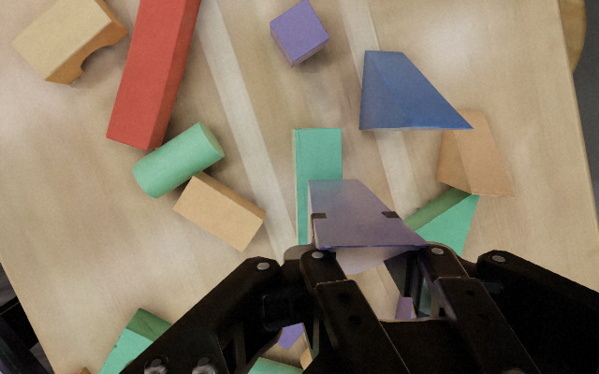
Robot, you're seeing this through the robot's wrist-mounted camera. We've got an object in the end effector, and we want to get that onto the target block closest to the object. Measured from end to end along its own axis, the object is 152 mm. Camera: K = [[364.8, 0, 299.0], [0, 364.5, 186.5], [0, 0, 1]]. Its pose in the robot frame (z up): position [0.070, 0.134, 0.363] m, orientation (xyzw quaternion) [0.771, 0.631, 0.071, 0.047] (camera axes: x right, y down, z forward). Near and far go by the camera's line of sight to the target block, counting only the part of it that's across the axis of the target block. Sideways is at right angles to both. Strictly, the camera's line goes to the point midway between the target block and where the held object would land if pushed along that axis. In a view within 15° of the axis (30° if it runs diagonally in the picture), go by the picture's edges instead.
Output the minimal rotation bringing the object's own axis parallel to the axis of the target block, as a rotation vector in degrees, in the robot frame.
[-1, 0, 0]

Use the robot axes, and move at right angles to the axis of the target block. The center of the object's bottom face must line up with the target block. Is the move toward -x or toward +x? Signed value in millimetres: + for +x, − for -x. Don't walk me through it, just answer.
-0.6

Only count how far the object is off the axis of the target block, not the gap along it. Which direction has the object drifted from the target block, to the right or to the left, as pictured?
It has drifted to the right.

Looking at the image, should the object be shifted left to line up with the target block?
Yes

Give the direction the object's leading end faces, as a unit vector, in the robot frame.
[-0.01, 0.01, -1.00]

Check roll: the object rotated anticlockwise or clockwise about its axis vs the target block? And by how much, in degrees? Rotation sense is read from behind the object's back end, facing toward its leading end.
clockwise, 1 degree

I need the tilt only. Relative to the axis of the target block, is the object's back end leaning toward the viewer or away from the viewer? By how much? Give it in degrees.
0 degrees

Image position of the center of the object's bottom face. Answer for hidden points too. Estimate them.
(332, 227)

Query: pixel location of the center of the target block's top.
(320, 222)

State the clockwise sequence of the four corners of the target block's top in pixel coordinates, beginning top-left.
(294, 128), (342, 127), (343, 308), (299, 311)

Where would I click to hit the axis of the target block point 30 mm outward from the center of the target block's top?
(324, 233)

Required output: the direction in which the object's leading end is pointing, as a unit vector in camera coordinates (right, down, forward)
[-0.04, -0.17, 0.98]

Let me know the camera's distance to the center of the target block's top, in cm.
29.6 cm

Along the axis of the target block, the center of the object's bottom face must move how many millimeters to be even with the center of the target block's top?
Can't tell exactly from this far: roughly 7 to 38 mm. A closer look would settle it.

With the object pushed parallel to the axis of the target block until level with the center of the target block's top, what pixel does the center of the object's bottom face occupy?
(329, 221)

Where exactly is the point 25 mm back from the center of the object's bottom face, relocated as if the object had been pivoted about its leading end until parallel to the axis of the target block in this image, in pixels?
(337, 237)

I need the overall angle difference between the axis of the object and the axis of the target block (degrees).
1 degree
